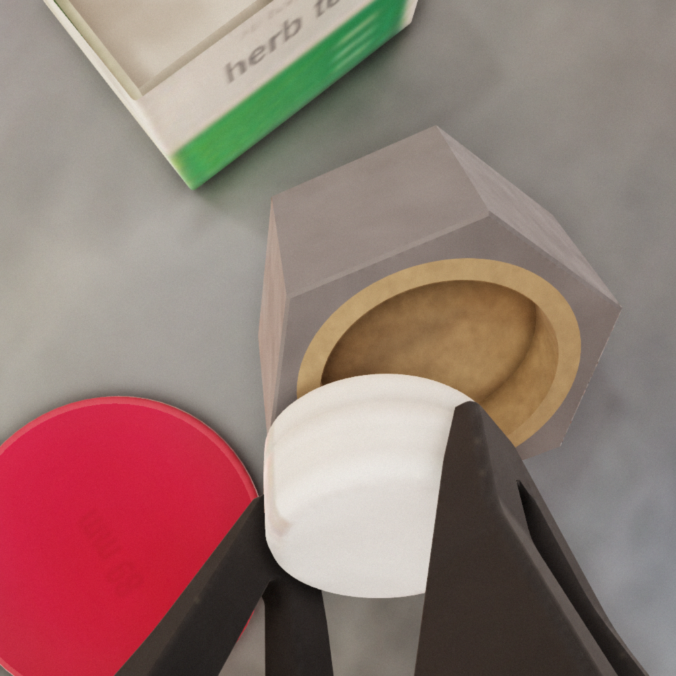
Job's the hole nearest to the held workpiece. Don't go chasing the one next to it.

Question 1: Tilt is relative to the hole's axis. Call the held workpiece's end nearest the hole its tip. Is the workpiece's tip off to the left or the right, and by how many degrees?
The right, 8°
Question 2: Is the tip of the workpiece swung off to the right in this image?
Yes.
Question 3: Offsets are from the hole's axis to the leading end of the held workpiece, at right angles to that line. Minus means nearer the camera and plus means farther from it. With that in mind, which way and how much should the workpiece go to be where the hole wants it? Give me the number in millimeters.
-3.2 mm
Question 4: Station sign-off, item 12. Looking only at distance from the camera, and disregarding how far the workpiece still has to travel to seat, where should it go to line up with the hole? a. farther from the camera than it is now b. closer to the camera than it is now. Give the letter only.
b
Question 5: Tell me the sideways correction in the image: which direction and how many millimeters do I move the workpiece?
Right, 14.5 mm
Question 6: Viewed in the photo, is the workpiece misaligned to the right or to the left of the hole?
Left
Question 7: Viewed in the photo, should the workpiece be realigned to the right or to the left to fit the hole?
Right
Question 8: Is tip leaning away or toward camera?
toward
